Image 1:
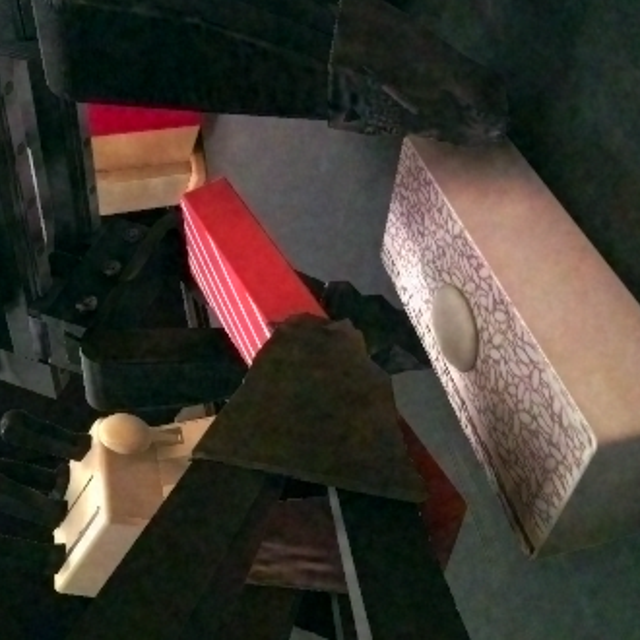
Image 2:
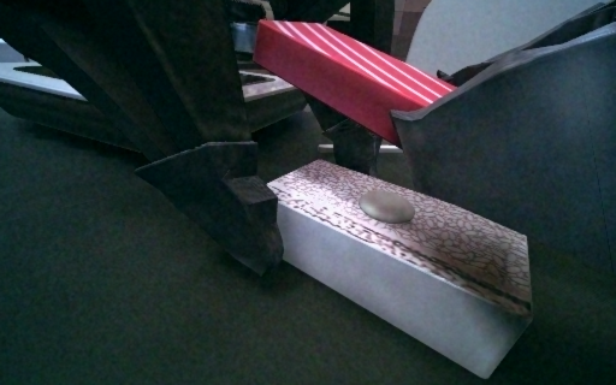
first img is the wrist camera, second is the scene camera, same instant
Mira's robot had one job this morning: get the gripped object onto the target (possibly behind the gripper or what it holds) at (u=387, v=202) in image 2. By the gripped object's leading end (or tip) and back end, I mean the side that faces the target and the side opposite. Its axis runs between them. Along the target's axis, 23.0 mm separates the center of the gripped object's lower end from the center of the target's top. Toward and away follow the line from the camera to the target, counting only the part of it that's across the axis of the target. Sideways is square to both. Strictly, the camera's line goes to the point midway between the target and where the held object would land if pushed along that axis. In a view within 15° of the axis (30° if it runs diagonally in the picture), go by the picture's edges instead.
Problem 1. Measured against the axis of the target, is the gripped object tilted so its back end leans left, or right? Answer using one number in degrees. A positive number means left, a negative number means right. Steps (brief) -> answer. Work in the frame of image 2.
Leading end at (396, 121)
10 mm back along its center line: (418, 80)
If it were straight, that would be at (407, 76)
The difference has a component of 11.0 px right
At about 4.73 px/mm, that's 11.0 / 4.73 = 2.3 mm
Its back end leans asin(2.3 / 10) = 13° that way, so its leading end points left
Answer: -13

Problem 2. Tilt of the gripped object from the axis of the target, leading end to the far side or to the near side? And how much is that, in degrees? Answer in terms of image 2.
far side, 8°

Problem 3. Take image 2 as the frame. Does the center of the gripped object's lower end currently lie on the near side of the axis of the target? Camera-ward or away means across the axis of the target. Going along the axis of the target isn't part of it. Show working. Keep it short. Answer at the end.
Image 2: leading end at (396, 121), target at (387, 202)
Image 1: leading end at (321, 349), target at (448, 328)
Let g be the gap along the axis, d the offset away from image 2's camera, and s the offset to the right in image 2
s ≈ -2.9 mm
In image 2 it looks 19.4 mm out along the axis: 0.88 g + 0.47 d + 0.01 s = 19.4
In image 1 it looks -0.4 mm across the axis (down is positive): -0.76 d + 0.65 s = -0.4
Solving: g = 23.1 mm, d = -2.0 mm
Answer: yes
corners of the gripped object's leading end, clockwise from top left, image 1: (223, 173), (472, 504), (445, 572), (229, 254)
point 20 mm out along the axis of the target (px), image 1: (343, 348)
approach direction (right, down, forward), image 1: [0.97, -0.13, 0.21]
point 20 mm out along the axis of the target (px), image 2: (406, 134)
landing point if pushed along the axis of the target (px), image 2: (376, 202)
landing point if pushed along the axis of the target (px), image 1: (440, 327)
